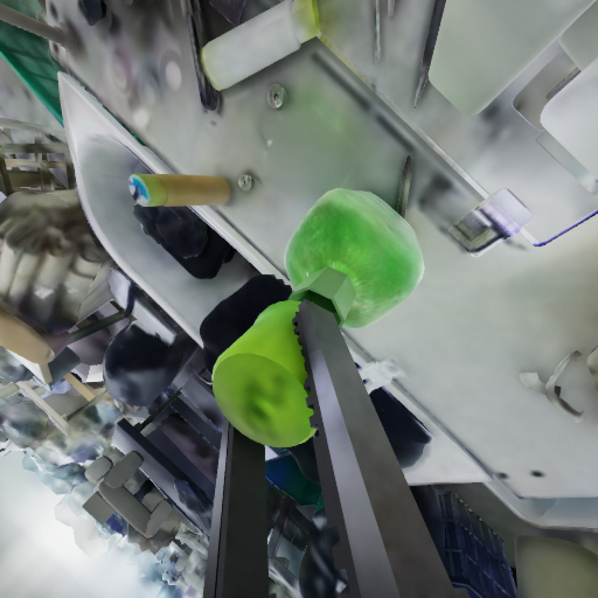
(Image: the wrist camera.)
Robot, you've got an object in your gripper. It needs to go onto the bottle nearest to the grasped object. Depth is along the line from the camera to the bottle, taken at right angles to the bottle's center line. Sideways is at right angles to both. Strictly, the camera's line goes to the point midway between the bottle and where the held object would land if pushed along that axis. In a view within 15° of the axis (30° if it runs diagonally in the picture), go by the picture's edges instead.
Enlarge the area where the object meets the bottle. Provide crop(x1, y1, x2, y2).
crop(170, 240, 370, 440)
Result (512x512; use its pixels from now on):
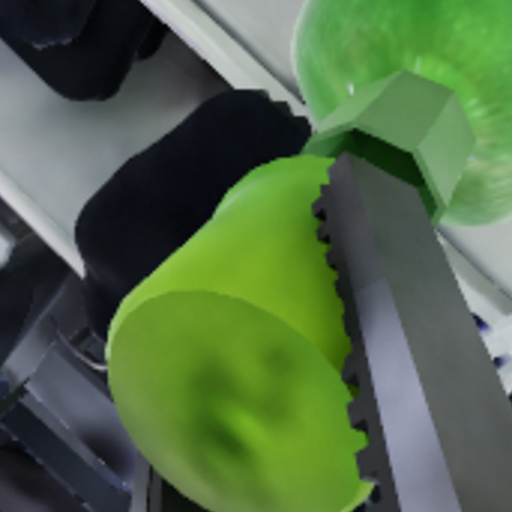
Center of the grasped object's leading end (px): (318, 262)
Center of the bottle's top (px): (362, 197)
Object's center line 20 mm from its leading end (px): (261, 337)
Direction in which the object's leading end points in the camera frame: [0.34, -0.29, 0.89]
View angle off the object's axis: 36°
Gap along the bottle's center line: 17.3 mm
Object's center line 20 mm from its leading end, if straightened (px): (255, 352)
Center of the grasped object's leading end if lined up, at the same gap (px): (324, 250)
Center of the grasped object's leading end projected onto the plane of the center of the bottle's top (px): (355, 208)

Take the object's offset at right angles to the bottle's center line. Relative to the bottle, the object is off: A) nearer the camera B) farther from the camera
B

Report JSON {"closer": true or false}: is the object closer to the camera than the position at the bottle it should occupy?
{"closer": false}

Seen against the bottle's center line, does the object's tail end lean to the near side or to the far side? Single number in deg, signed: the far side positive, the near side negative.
-9

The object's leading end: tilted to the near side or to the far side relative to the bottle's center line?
Far side
